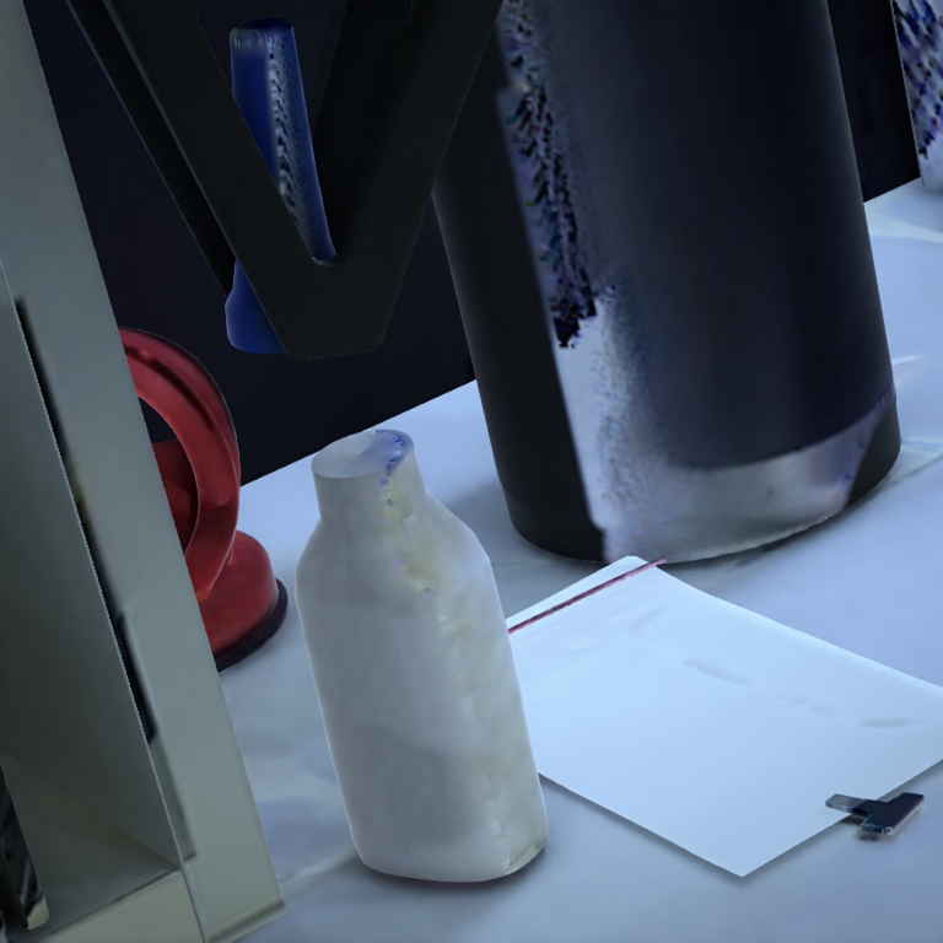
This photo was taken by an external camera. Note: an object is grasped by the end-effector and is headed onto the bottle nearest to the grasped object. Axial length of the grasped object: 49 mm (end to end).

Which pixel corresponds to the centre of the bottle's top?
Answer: (361, 452)

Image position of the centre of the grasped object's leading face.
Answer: (296, 330)

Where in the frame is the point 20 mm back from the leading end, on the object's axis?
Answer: (277, 209)

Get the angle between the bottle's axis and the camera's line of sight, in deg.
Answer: 69

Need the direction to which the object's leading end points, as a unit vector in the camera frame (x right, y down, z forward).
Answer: [0.13, 0.93, 0.35]

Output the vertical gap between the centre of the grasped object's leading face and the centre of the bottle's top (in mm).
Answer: 21

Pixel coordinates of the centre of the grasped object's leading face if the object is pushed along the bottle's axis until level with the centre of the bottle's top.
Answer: (329, 453)

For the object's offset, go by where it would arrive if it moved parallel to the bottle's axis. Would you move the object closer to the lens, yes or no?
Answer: Yes

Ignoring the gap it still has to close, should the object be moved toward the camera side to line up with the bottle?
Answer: Yes

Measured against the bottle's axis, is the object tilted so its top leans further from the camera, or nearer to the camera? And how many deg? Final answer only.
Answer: 1° further

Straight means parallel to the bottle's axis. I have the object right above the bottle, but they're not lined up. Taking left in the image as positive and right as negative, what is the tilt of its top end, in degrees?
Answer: -6°
